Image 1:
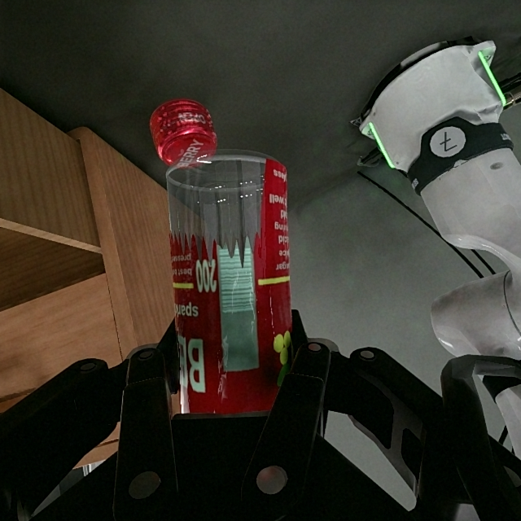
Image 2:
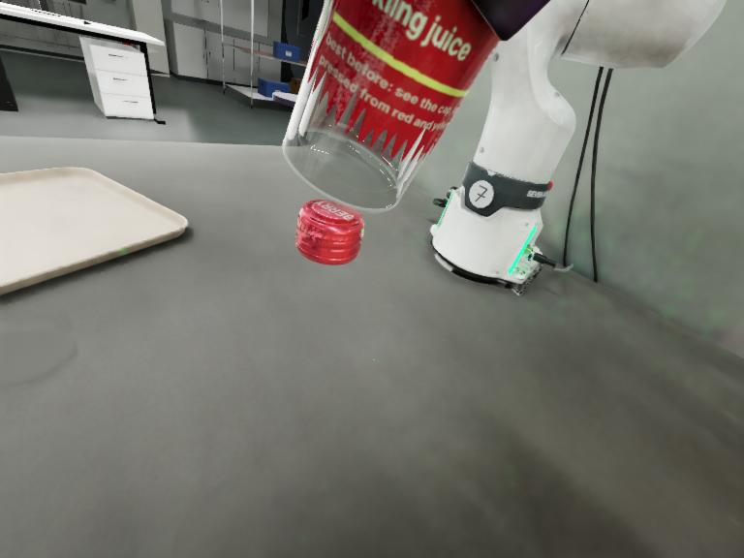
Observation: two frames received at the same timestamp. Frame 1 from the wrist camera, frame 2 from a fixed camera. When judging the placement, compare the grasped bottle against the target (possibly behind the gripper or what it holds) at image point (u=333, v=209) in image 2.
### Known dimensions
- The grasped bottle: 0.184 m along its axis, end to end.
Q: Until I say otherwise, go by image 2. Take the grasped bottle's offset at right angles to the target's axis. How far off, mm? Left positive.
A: -1.2 mm
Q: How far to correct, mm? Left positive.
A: 1.2 mm
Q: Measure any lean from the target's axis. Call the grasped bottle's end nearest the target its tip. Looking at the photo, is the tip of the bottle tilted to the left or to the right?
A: To the left.
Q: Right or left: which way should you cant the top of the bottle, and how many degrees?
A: Left, 13 degrees
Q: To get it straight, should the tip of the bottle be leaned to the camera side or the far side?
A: Lean it 14° to the camera side.
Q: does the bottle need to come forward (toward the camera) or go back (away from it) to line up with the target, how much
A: forward, 14.3 mm
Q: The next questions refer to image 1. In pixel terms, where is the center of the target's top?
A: [190, 154]
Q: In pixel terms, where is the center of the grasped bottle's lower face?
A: [226, 167]
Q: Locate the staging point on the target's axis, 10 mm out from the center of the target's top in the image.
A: [195, 173]
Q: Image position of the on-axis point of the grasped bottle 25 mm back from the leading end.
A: [229, 221]
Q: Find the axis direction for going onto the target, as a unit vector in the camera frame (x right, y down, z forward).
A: [-0.30, -0.93, 0.22]
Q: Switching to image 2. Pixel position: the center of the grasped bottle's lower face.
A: [342, 175]
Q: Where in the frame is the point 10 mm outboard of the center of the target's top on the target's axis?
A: [337, 186]
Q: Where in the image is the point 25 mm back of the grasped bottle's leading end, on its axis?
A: [366, 122]
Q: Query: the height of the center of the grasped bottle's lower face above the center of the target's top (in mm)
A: 10.1
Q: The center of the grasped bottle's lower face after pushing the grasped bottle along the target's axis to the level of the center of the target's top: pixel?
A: [338, 197]
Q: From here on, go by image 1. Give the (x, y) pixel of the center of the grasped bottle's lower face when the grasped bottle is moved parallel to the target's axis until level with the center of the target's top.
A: [220, 148]
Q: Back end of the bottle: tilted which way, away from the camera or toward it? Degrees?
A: Away from the camera, 13°
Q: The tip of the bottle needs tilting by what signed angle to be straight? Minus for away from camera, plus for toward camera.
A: -13°
